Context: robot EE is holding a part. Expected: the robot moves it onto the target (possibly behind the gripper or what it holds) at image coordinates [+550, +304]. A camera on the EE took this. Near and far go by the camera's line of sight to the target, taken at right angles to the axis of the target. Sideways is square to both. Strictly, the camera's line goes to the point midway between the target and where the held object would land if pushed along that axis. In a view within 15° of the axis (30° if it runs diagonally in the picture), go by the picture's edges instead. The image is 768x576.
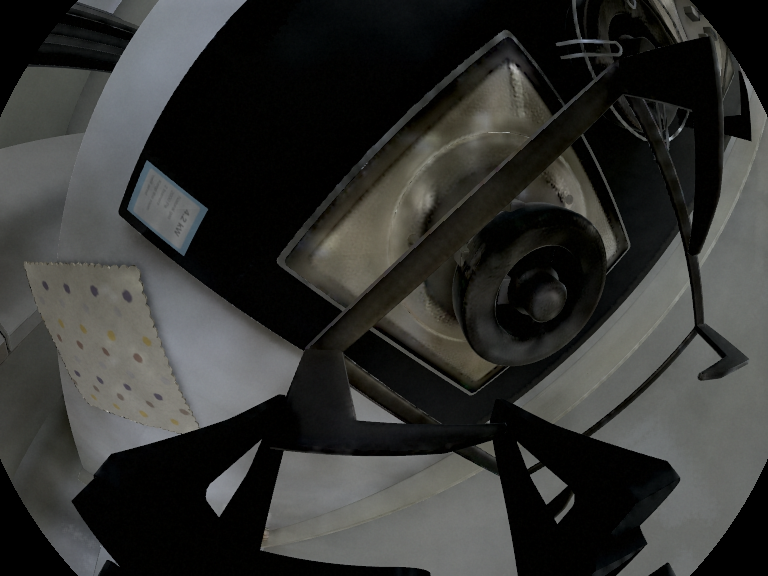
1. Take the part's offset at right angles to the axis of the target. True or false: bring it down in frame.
False

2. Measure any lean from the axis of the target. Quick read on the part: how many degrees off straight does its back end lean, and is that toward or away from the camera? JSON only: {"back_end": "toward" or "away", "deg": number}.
{"back_end": "toward", "deg": 8}

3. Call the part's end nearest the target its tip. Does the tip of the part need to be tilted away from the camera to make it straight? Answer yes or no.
no
